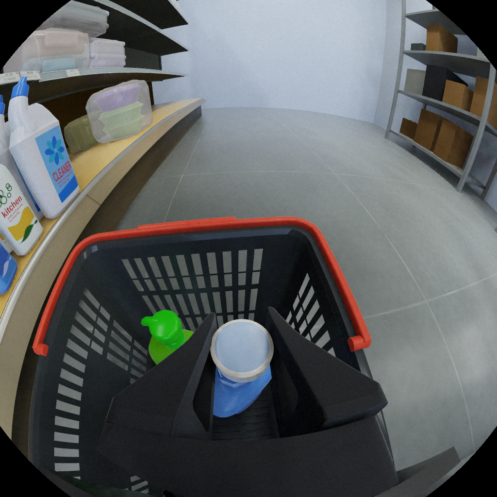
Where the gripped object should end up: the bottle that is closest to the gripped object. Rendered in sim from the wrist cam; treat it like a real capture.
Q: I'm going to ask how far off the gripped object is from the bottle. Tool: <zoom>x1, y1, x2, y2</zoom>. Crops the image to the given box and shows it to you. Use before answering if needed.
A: <zoom>180, 310, 290, 420</zoom>
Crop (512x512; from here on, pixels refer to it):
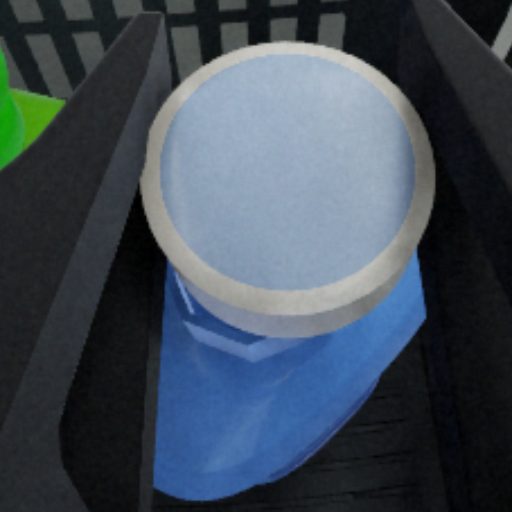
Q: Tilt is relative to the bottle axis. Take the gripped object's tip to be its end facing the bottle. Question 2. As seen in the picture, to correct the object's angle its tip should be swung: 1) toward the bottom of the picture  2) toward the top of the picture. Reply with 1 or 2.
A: 1
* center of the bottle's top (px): (246, 260)
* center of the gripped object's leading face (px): (289, 219)
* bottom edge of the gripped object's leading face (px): (288, 339)
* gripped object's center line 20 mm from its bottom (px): (287, 172)
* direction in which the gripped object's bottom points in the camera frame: [-0.01, 0.69, 0.72]
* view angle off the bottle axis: 14 degrees
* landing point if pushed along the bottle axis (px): (292, 258)
